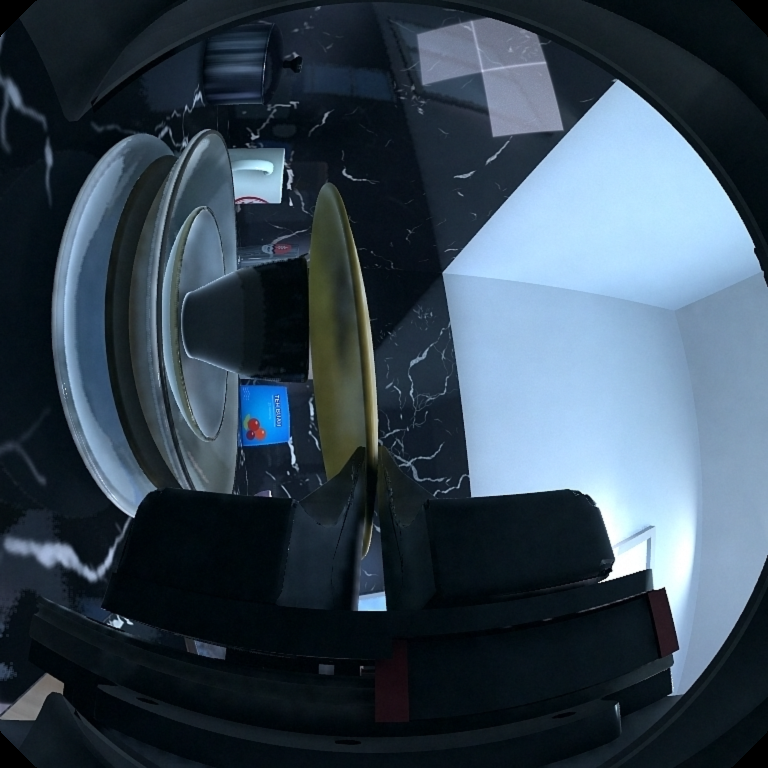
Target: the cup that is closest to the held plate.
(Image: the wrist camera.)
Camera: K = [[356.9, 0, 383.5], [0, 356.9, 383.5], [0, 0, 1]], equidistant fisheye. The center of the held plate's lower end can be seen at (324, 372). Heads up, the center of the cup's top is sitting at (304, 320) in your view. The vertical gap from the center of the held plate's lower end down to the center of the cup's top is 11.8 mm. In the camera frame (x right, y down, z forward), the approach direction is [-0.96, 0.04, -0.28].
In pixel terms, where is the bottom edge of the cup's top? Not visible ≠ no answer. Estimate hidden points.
(305, 383)
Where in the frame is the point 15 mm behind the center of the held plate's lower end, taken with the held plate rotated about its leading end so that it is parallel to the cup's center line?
(348, 372)
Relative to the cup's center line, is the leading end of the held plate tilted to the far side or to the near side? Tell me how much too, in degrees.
0°
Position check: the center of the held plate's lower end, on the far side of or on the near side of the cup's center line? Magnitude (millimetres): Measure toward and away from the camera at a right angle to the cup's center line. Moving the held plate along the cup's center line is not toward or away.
Hard to tell from this view: probably between 23.0 mm to the near side and 4.0 mm to the far side. I'd look again from closer, or from another side.
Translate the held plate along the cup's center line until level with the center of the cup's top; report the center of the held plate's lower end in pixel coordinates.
(305, 373)
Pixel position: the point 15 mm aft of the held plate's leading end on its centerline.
(348, 370)
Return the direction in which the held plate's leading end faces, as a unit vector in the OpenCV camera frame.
[-0.96, 0.09, -0.26]
